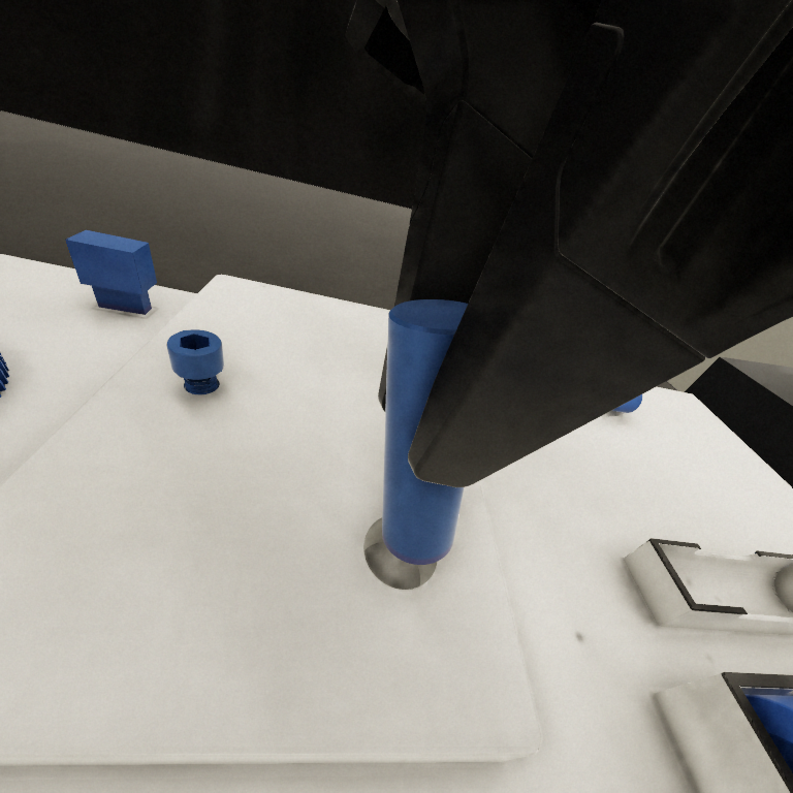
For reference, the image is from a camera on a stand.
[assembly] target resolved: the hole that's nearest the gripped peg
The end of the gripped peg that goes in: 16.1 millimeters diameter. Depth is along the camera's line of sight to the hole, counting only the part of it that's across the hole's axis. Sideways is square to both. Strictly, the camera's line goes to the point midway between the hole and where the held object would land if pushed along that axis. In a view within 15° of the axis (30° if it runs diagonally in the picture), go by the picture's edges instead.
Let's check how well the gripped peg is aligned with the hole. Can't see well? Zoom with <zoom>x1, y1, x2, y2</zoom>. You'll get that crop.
<zoom>310, 230, 740, 660</zoom>
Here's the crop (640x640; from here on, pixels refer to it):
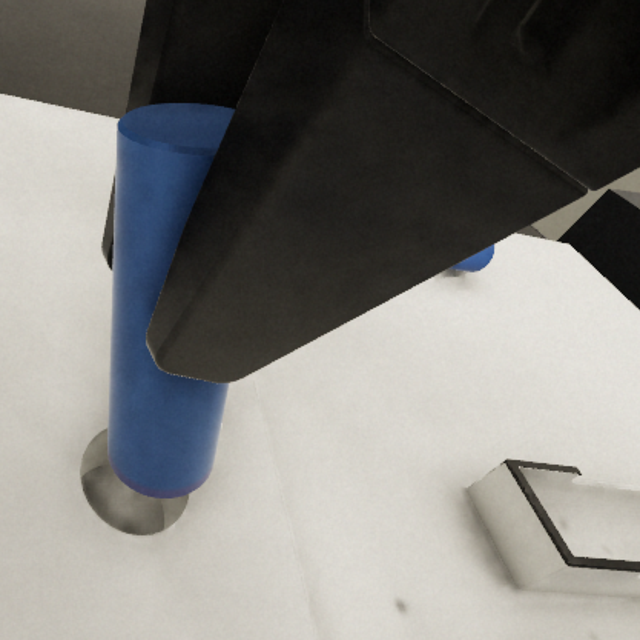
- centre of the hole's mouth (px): (136, 474)
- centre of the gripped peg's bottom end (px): (160, 450)
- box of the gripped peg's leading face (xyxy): [107, 409, 214, 500]
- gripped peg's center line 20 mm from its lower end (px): (171, 349)
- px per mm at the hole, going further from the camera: 6.2
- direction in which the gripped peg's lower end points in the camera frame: [-0.04, 0.86, 0.51]
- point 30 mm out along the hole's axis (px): (199, 350)
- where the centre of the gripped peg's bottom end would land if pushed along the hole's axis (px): (153, 464)
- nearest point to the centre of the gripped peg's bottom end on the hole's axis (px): (142, 461)

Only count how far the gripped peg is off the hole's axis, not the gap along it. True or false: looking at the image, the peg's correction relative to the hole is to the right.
False

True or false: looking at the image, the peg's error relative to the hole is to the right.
True

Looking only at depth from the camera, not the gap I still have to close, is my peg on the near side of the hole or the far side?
It's on the far side.

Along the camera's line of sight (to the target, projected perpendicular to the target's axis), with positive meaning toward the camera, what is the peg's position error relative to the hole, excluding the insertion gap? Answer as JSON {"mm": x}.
{"mm": -3.0}

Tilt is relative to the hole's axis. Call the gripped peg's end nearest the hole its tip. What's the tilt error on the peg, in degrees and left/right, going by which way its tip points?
14° right

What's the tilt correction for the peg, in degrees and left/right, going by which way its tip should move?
14° left

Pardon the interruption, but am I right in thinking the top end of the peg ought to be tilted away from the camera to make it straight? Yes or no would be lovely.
No
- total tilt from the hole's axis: 15°
